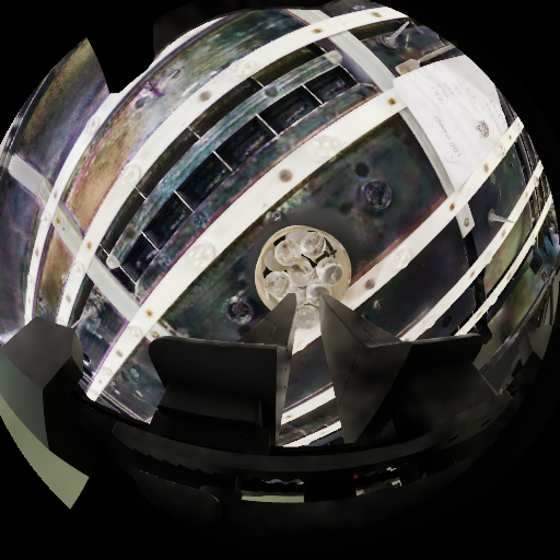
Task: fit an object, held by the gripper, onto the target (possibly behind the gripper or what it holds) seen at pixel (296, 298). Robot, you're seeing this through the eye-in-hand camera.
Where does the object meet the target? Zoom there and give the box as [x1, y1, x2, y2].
[240, 270, 350, 380]
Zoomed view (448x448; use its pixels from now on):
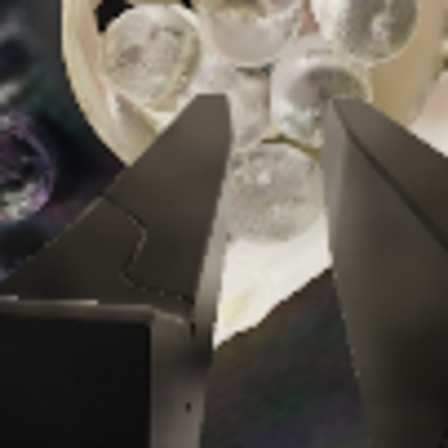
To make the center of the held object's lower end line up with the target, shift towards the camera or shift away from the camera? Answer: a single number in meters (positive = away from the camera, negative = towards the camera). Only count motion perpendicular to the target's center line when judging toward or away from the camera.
-0.0037
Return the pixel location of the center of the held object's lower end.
[268, 192]
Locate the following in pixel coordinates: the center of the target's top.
[230, 117]
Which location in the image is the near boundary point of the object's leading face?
[254, 144]
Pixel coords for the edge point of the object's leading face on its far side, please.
[281, 236]
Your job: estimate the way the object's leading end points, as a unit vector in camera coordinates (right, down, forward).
[0.02, -0.41, 0.91]
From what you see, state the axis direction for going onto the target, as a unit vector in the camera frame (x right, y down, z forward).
[-0.05, -0.35, 0.93]
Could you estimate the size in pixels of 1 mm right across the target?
6.6
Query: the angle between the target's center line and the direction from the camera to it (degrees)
27
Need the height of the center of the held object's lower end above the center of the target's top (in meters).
0.0175
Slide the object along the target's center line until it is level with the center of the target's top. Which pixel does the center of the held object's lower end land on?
[250, 133]
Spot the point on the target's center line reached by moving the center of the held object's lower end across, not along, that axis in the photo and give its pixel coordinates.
[246, 174]
